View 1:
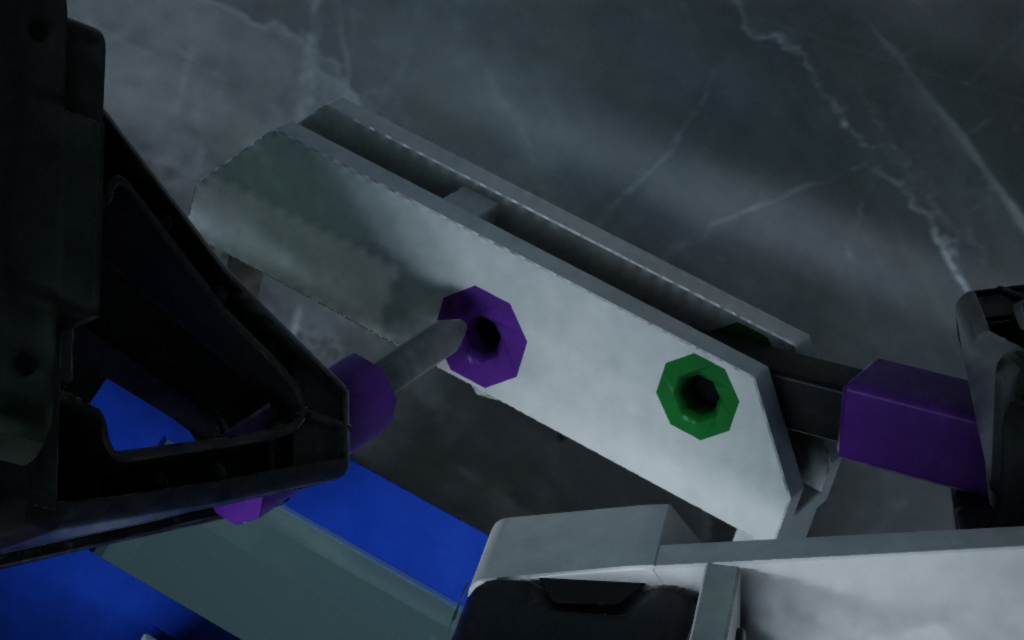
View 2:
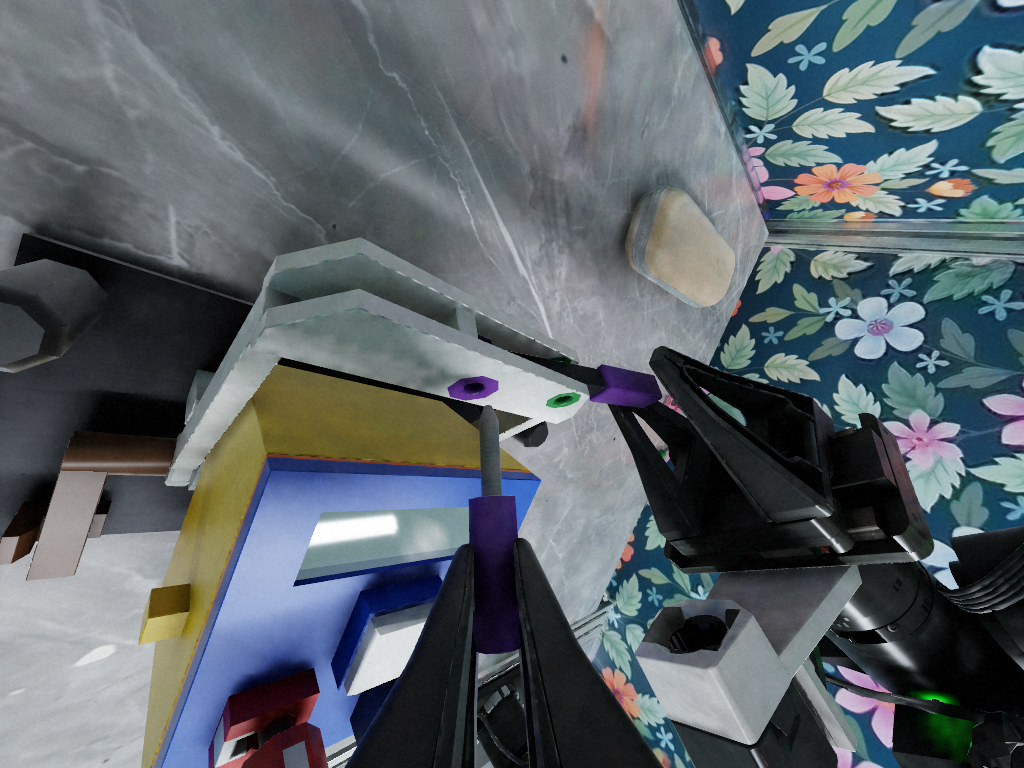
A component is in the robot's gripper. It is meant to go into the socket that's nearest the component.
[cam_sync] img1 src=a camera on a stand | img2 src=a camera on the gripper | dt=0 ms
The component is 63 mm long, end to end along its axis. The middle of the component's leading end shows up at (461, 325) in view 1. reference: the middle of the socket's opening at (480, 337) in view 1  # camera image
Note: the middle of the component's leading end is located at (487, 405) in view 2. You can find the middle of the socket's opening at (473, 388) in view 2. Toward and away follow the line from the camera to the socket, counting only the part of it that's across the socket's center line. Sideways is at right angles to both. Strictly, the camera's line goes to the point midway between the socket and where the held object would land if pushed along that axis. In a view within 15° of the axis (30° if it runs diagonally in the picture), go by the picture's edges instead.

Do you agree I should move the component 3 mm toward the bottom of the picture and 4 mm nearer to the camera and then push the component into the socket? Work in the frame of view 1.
No. That move goes the wrong way. Tilt the component's back end 6° nearer to the camera, pivoting on its leading end. Move the component 3 mm toward the bottom of the picture and 4 mm further from the camera. Then guide it straight in.

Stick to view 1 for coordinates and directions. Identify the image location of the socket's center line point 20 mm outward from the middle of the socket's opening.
(418, 375)

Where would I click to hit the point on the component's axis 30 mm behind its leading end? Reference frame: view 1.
(356, 397)

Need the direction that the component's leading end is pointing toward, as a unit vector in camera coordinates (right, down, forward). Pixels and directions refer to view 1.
[0.55, -0.38, 0.75]

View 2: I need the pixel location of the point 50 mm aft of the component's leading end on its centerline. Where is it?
(496, 585)

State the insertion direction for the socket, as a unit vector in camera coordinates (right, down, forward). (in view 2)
[-0.17, -0.88, 0.44]

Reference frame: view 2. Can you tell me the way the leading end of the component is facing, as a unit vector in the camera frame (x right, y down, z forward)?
[-0.07, -0.91, 0.41]

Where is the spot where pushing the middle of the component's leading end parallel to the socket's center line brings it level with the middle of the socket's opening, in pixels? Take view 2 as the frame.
(484, 382)

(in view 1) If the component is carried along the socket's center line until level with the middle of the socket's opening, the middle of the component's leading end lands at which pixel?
(487, 309)

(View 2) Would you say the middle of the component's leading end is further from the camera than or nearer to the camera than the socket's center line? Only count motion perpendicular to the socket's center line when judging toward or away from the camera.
Nearer
